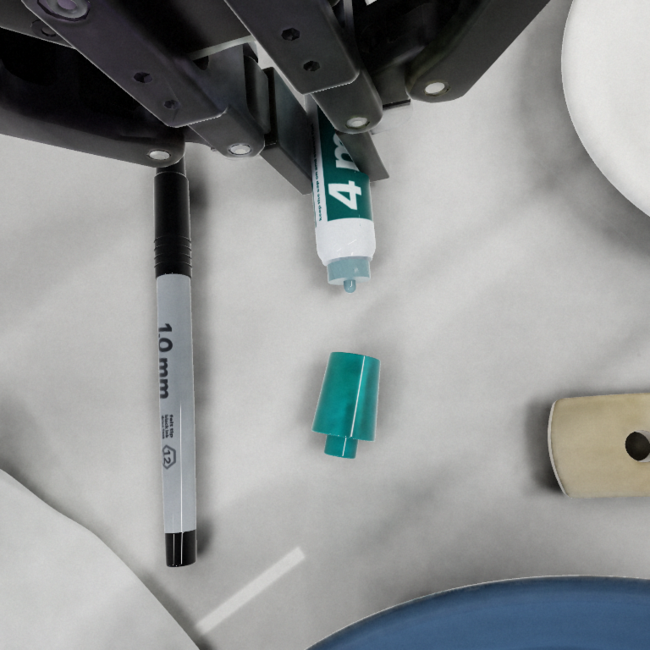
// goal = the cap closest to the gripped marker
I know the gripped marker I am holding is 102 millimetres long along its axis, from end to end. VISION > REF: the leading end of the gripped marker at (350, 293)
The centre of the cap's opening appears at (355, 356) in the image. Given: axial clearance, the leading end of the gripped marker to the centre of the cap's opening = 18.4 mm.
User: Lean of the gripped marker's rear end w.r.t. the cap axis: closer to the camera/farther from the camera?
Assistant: closer

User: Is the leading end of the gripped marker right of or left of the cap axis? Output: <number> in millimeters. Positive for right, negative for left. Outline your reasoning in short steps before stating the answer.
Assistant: Leading end at (350, 293), cap at (355, 356)
Gap along the axis ≈ 18.4 mm
Pushed straight in, it lands at (340, 354)
Its miss has a component of 14.7 px left
Scale that way ≈ 3.49 px/mm
Offset = 14.7 / 3.49 = 4.2 mm
Answer: -4.2

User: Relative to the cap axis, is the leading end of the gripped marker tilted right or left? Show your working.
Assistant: Leading end at (350, 293)
30 mm back along its center line: (341, 194)
If it were straight, that would be at (366, 198)
The difference has a component of 24.6 px left
At about 3.32 px/mm, that's 24.6 / 3.32 = 7.4 mm
Its rear end leans asin(7.4 / 30) = 14° that way, so its leading end points right
Answer: right

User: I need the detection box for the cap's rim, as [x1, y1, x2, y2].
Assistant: [332, 352, 378, 361]

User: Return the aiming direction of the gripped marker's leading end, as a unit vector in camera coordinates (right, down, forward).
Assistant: [0.09, 0.99, -0.10]
